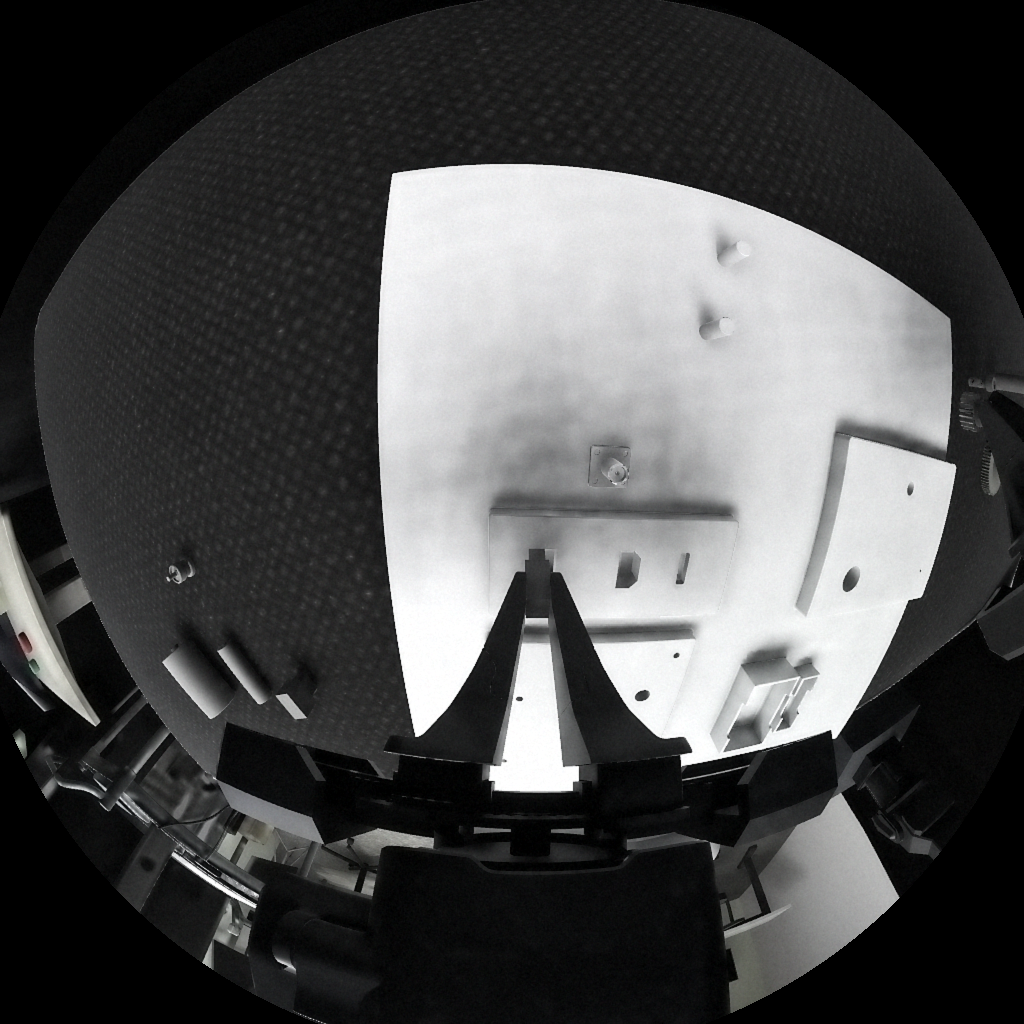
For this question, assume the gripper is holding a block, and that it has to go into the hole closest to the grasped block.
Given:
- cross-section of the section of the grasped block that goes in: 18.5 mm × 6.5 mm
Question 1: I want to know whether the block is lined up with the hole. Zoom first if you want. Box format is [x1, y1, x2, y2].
[470, 490, 590, 610]
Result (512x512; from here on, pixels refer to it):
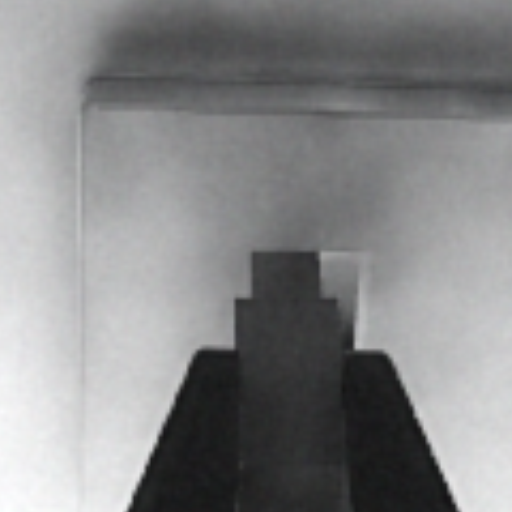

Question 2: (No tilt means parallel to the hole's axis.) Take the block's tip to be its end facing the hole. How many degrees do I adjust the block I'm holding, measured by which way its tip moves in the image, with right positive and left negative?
-2°

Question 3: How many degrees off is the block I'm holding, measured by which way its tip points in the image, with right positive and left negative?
2°

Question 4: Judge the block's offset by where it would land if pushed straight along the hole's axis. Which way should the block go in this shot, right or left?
It should go right.

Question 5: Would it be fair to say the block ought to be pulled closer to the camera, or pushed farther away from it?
pushed

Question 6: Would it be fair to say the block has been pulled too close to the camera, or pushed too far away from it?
pulled

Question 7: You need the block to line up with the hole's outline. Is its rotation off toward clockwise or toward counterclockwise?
It's off toward counterclockwise.

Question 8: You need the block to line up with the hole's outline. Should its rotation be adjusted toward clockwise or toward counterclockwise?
It should be adjusted toward clockwise.

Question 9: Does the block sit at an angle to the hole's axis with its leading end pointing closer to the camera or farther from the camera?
Closer

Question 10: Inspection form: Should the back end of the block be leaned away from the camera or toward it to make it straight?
The back end should be leaned 12° toward the camera.

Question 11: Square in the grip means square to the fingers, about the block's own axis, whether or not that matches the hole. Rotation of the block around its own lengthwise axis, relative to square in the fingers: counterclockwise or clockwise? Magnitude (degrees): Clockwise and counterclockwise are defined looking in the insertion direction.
2 degrees counterclockwise

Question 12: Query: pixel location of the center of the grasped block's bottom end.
[284, 328]

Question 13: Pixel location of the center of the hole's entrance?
[329, 339]

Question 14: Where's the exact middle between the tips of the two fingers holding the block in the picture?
[278, 376]

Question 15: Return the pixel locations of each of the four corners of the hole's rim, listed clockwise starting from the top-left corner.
[297, 251], [372, 253], [359, 423], [287, 422]

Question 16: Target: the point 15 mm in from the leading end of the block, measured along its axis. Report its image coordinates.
[287, 426]

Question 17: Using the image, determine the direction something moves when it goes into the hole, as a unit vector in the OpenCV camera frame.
[0.03, -0.29, 0.96]

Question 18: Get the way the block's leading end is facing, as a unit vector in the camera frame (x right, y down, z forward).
[0.03, -0.48, 0.88]

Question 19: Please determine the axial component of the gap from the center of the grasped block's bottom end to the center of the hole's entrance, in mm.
5.6

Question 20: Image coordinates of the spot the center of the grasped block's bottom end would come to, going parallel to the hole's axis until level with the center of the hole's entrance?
[282, 304]

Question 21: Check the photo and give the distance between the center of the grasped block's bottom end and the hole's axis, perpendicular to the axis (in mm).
6.3
